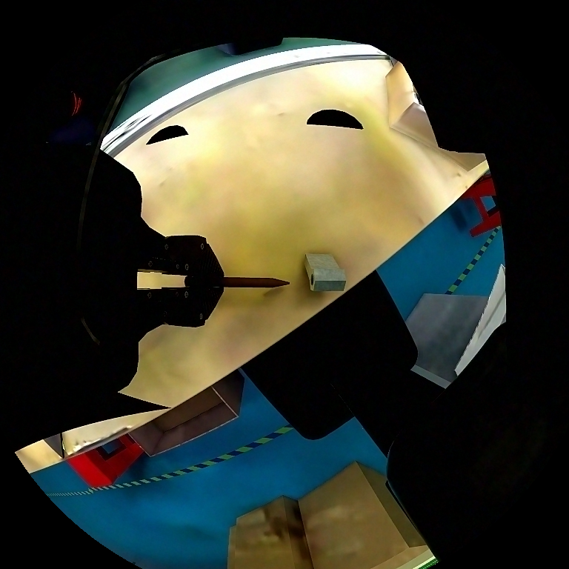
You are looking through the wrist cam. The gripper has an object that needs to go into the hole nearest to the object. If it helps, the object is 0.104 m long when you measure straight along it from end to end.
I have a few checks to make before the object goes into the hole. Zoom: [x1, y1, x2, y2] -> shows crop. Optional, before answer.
[230, 240, 330, 340]
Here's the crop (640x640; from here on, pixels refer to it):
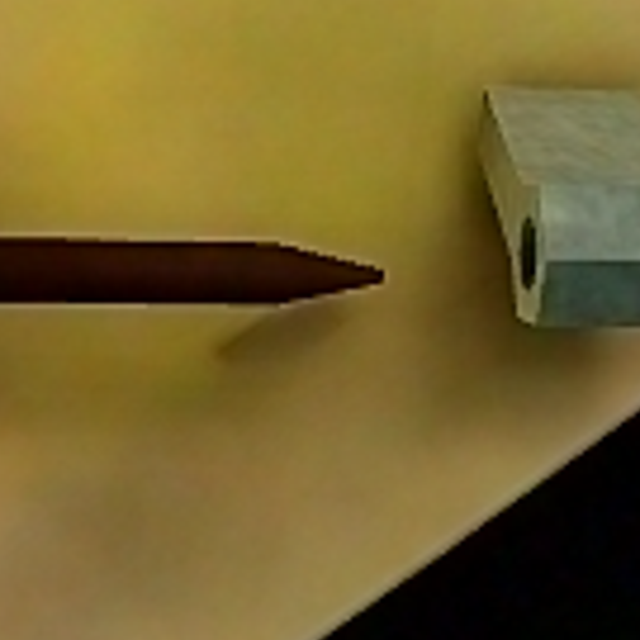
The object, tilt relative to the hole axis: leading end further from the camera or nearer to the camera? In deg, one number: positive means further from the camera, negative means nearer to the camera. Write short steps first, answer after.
If it were straight, the object would be seen about 83° from end-on
It's seen about 79° from end-on
Its tail end leans 83 - 79 = 4° nearer to the camera, so its leading end points further from the camera
Answer: 4
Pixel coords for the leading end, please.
(382, 276)
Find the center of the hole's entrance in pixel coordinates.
(527, 253)
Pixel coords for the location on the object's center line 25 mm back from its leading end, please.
(220, 273)
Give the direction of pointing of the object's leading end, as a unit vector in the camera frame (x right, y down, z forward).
[0.99, 0.02, 0.17]
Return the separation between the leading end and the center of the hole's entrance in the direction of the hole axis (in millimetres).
23.2 mm
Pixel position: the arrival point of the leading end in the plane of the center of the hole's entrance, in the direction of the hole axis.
(530, 276)
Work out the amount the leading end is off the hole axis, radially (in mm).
3.9 mm
